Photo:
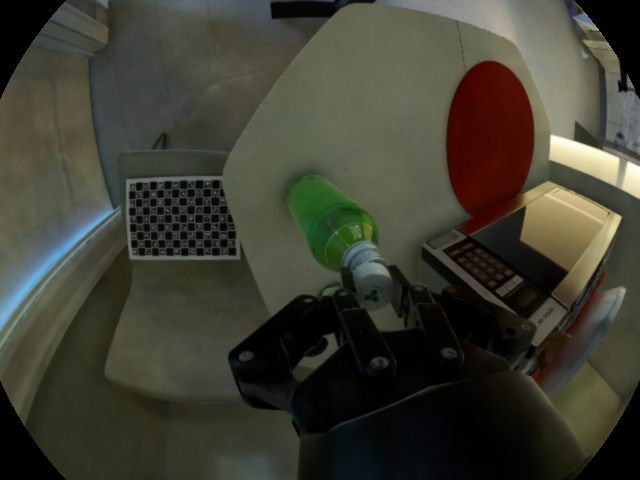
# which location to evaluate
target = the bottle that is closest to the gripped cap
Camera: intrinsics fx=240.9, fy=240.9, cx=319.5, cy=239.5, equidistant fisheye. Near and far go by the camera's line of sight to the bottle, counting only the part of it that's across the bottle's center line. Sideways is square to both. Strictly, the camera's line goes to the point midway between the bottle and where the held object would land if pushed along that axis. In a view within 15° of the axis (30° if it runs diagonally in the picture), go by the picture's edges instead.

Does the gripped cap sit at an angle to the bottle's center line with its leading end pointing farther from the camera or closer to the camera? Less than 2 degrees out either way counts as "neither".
farther
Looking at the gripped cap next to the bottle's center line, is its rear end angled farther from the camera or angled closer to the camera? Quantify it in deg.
16 degrees closer
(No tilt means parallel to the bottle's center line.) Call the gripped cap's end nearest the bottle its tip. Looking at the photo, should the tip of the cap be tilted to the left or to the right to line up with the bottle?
To the left.
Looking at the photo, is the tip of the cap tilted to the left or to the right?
To the right.
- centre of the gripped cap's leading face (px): (369, 280)
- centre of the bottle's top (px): (372, 273)
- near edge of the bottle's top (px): (364, 263)
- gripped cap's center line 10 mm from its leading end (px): (371, 288)
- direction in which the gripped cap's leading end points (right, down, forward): [0.02, -0.34, 0.94]
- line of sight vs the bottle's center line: 45 degrees
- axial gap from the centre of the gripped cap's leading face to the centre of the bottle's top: 4.8 mm
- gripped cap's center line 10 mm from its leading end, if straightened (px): (375, 289)
